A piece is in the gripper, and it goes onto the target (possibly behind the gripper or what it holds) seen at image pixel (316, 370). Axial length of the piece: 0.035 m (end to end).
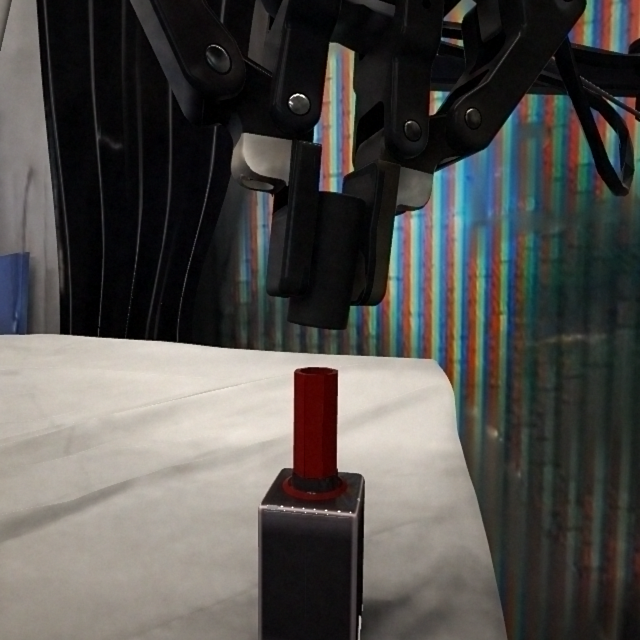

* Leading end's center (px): (316, 324)
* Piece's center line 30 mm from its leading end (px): (332, 215)
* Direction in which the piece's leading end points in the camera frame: [-0.15, 0.99, 0.09]
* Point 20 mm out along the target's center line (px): (316, 298)
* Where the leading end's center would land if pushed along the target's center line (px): (316, 370)

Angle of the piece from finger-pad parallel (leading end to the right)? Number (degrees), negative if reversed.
-2

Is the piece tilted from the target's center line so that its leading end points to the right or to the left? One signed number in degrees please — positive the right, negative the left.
-9

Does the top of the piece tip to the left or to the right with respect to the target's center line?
Right
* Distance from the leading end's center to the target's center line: 0 mm
